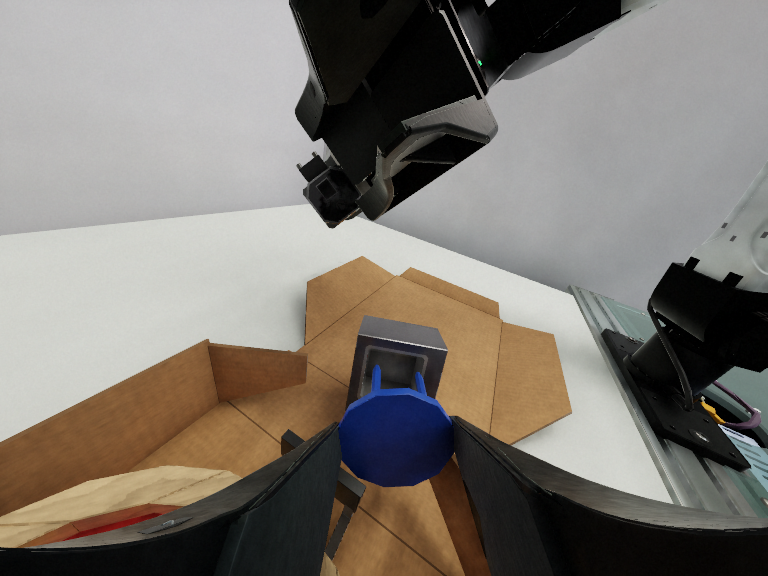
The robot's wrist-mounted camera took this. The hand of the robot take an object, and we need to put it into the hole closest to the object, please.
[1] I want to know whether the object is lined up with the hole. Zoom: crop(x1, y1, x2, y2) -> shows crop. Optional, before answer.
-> crop(340, 320, 480, 460)
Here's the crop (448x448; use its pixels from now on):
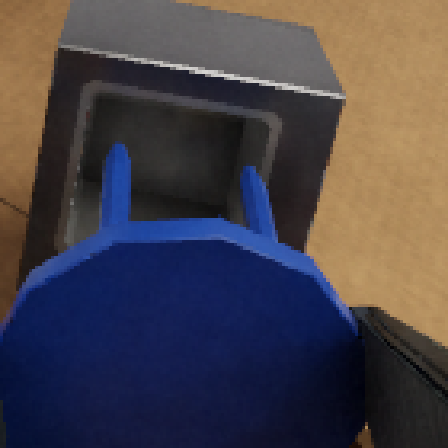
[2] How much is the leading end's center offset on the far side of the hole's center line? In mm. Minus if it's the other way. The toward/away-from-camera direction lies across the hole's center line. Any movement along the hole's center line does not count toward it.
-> +5
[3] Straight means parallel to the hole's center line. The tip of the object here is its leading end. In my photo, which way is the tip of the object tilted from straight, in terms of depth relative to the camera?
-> Toward the camera
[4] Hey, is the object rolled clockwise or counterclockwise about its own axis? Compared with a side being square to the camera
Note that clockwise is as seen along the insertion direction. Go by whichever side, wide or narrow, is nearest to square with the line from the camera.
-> Clockwise
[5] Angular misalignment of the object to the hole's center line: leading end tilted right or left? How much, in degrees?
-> 1° left
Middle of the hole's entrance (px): (165, 186)
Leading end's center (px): (170, 213)
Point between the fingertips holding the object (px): (171, 308)
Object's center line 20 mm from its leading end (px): (173, 296)
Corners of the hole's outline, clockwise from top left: (92, 89), (272, 121), (234, 278), (63, 247)
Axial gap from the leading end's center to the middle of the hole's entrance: 1 mm
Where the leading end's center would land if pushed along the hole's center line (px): (170, 209)
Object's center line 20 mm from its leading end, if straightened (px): (170, 290)
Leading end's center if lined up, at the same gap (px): (165, 190)
